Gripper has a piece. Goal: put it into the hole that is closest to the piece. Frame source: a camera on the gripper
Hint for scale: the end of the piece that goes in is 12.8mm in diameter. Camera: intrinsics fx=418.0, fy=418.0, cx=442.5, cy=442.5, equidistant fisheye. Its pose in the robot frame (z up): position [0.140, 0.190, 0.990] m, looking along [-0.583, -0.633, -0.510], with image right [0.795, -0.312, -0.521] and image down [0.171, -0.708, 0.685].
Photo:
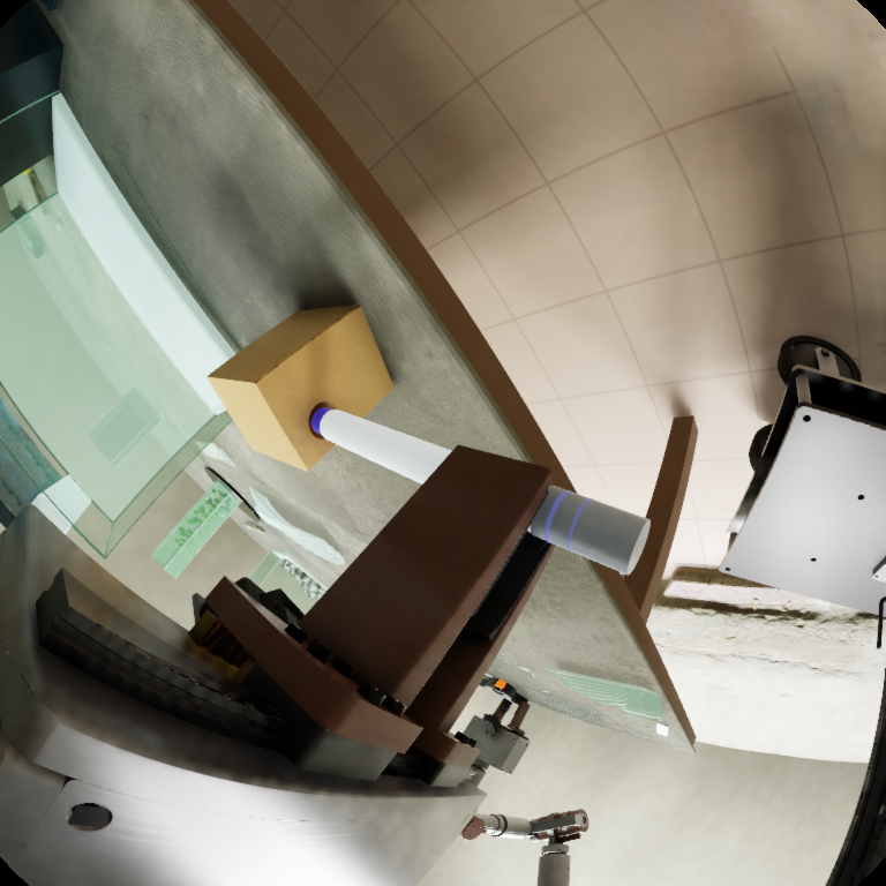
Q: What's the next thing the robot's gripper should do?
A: Swing the piece's back end 6 degrees up in the image and 4 degrees away from the camera, pivoting on its leading end. Shift the piece 4 mm away from the camera. Then slide it straight in.
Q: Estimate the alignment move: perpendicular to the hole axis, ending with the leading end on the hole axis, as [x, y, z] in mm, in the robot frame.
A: [0.0, -2.7, -2.3]
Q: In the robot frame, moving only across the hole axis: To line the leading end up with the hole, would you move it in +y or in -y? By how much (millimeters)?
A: -y, 3 mm
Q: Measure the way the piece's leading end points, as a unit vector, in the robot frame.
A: [-0.99, 0.01, -0.12]
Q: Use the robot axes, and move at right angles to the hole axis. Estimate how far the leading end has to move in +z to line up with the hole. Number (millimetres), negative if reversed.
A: -2
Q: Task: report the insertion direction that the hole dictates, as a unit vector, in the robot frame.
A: [-1.00, 0.00, 0.00]
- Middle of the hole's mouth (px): (324, 420)
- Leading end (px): (322, 420)
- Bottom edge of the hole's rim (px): (320, 439)
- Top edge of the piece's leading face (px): (326, 407)
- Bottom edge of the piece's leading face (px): (319, 433)
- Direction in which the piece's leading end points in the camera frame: [-0.73, -0.25, 0.63]
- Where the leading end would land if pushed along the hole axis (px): (317, 419)
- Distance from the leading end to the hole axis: 4 mm
